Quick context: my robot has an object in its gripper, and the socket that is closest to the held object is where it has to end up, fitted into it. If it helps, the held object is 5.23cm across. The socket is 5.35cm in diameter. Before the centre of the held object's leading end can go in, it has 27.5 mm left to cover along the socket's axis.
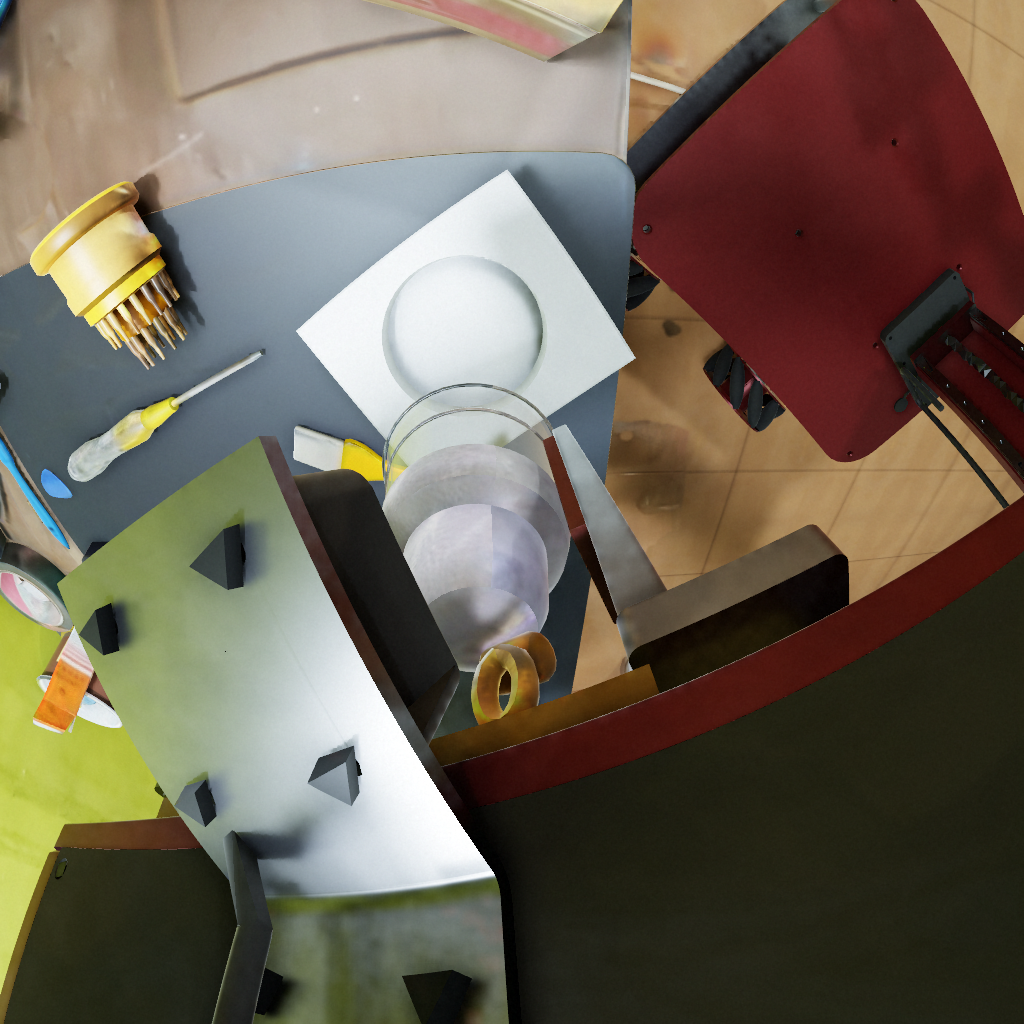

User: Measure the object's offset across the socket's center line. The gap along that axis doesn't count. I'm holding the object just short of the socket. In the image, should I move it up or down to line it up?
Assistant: up
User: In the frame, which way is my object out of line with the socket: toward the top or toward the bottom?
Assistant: bottom
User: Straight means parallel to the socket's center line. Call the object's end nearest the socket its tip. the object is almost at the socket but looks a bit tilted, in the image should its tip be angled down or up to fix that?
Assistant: its tip should be angled down.
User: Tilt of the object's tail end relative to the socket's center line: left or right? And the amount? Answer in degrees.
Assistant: Right, 1°
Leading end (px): (472, 467)
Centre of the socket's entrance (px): (464, 337)
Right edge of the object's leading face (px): (561, 464)
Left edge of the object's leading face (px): (383, 471)
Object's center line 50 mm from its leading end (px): (475, 576)
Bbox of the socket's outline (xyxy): [381, 255, 546, 416]
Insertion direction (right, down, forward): [-0.06, -0.45, 0.89]
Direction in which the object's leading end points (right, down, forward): [-0.08, -0.53, 0.85]
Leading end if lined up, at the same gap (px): (461, 350)
